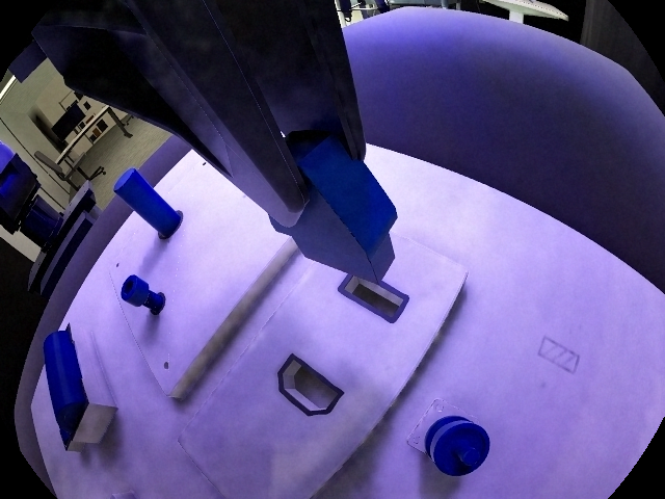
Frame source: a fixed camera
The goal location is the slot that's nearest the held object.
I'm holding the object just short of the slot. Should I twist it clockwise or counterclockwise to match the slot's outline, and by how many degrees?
Clockwise, 5 degrees.
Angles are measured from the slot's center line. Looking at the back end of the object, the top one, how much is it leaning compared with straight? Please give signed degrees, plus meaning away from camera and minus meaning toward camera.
+12°
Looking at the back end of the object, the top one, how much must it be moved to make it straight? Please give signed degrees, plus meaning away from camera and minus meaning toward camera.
-12°
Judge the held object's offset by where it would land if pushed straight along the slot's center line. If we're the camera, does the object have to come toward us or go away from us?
away from us
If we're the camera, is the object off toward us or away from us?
toward us
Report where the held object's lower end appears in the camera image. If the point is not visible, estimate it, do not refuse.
(347, 257)
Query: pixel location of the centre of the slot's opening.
(373, 293)
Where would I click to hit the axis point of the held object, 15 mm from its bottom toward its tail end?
(320, 199)
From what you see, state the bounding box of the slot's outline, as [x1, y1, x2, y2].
[343, 271, 404, 318]
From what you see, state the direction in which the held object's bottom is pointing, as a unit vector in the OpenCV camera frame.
[0.32, 0.64, 0.70]
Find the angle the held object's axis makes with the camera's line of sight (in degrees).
43
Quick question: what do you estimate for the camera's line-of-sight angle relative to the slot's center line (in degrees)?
21
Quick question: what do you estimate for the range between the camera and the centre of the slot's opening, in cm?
8.5 cm
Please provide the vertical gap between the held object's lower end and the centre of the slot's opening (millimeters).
34.8
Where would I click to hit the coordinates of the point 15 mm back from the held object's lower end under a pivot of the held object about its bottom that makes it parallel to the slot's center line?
(330, 210)
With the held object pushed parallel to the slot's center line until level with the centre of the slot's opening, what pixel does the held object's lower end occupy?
(365, 308)
